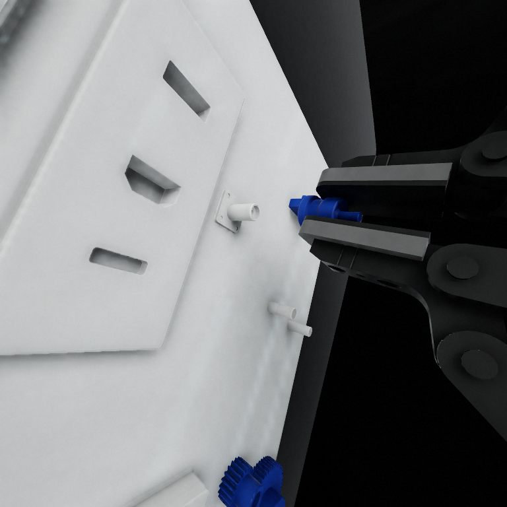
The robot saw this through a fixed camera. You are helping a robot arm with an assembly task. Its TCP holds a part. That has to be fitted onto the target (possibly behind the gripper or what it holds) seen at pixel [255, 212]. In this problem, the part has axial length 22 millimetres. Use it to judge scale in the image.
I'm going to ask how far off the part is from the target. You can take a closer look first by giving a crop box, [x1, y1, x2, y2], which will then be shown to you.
[200, 110, 410, 320]
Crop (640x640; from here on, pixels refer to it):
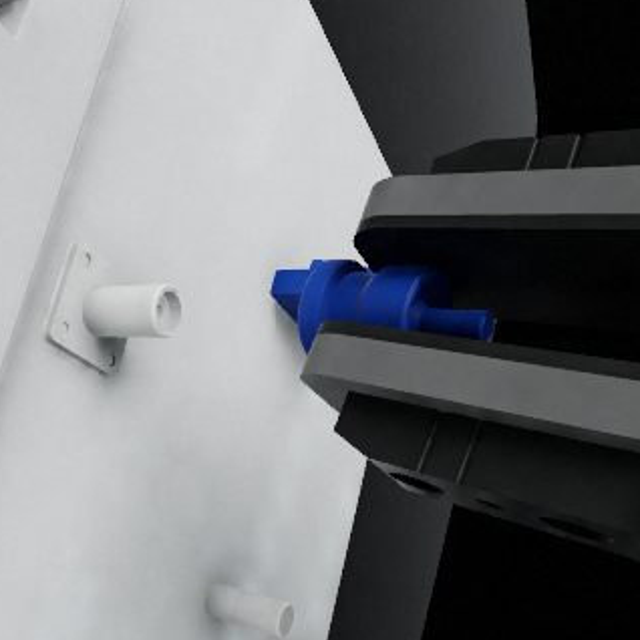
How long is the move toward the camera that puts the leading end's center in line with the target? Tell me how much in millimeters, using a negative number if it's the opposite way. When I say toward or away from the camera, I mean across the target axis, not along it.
+2.1
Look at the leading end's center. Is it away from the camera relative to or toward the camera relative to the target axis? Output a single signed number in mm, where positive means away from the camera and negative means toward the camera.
+2.1
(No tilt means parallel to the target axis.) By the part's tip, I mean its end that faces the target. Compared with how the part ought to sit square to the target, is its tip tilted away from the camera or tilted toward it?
Away from the camera
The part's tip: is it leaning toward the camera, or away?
away
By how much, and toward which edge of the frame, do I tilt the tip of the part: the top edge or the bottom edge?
4° toward the bottom edge
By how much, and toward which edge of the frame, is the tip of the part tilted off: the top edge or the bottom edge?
4° toward the top edge
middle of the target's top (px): (169, 311)
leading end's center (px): (327, 312)
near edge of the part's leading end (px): (295, 312)
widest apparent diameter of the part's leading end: 106 px
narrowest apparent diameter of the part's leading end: 58 px
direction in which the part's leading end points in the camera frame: [-0.68, -0.20, 0.70]
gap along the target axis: 25.3 mm
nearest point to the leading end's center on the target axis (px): (320, 310)
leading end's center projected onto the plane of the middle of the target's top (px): (177, 312)
